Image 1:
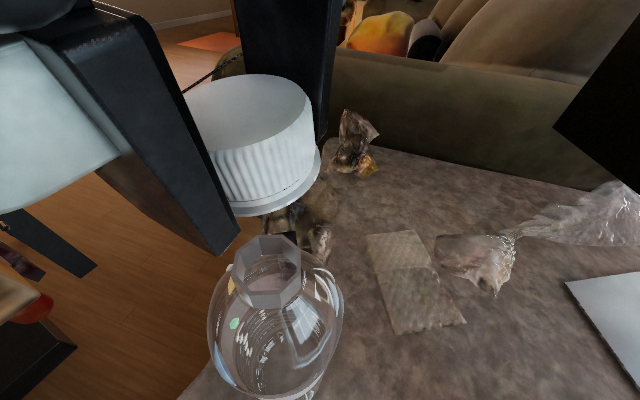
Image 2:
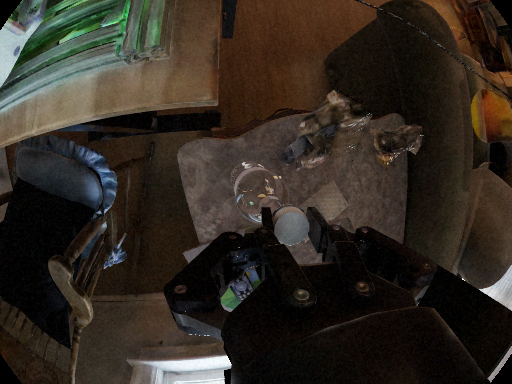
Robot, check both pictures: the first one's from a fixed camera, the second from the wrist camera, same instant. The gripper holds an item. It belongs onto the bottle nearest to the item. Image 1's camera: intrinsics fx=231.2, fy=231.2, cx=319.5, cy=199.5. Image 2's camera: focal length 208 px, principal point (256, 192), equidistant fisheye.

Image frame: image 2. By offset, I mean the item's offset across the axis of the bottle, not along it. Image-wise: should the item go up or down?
Down
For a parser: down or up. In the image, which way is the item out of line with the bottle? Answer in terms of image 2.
up
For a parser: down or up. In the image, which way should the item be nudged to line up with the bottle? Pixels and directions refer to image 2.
down
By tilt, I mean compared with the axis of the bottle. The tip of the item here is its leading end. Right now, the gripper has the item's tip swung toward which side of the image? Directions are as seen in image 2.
Right
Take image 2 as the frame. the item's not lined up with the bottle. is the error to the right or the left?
to the right
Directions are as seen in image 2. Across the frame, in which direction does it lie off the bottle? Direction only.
right
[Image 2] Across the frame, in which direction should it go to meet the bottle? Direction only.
left
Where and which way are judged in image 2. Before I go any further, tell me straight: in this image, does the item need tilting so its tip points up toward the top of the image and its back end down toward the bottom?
Yes
